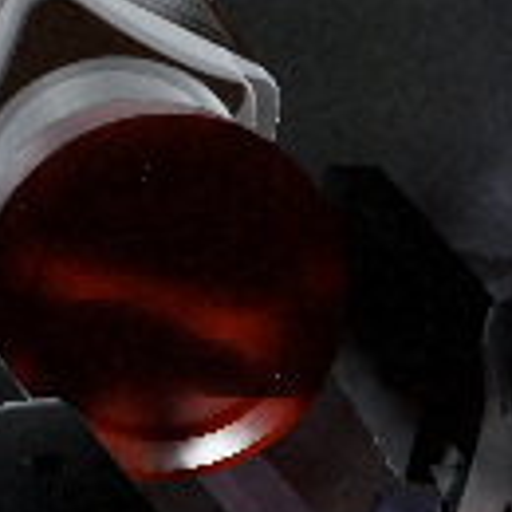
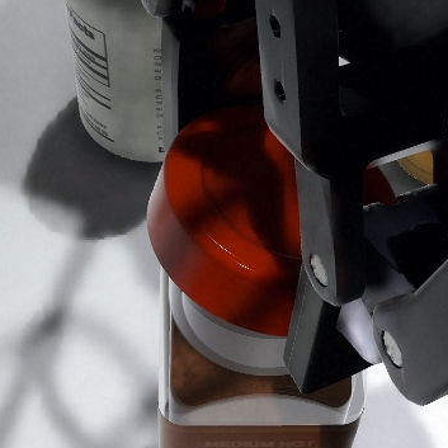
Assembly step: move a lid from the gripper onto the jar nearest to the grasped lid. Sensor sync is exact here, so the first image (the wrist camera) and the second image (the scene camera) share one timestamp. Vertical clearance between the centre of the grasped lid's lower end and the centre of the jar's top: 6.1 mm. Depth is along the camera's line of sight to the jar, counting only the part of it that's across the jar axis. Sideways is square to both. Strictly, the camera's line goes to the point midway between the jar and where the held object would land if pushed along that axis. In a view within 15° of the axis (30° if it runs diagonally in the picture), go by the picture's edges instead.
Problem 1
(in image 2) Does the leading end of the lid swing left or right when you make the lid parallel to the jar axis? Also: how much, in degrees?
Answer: right, 13 degrees
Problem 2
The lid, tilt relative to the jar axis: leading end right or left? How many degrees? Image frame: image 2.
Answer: left, 13 degrees
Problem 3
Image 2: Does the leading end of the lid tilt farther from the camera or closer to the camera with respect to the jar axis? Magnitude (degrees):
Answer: closer, 9 degrees
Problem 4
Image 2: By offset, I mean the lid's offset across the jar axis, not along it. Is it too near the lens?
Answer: Yes
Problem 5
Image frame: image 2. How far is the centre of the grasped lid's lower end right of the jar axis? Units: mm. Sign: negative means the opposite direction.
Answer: -1.2
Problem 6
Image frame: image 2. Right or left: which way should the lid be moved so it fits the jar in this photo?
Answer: right
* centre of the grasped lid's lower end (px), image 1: (140, 275)
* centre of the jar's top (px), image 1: (126, 238)
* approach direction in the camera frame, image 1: [-0.04, -0.44, 0.90]
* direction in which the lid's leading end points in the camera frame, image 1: [-0.04, -0.18, 0.98]
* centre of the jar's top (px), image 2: (270, 250)
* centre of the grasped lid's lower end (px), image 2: (265, 239)
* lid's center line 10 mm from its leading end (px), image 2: (282, 203)
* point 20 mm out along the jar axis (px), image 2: (278, 187)
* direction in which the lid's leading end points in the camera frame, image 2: [-0.35, 0.61, 0.71]
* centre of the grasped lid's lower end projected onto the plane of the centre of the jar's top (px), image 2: (263, 257)
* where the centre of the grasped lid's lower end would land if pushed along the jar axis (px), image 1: (131, 252)
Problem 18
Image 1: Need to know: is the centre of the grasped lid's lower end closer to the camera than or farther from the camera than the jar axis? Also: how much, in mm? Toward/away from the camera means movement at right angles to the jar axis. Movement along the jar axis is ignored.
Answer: farther, 2.2 mm
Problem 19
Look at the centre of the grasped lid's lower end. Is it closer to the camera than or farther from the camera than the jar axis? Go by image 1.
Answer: farther
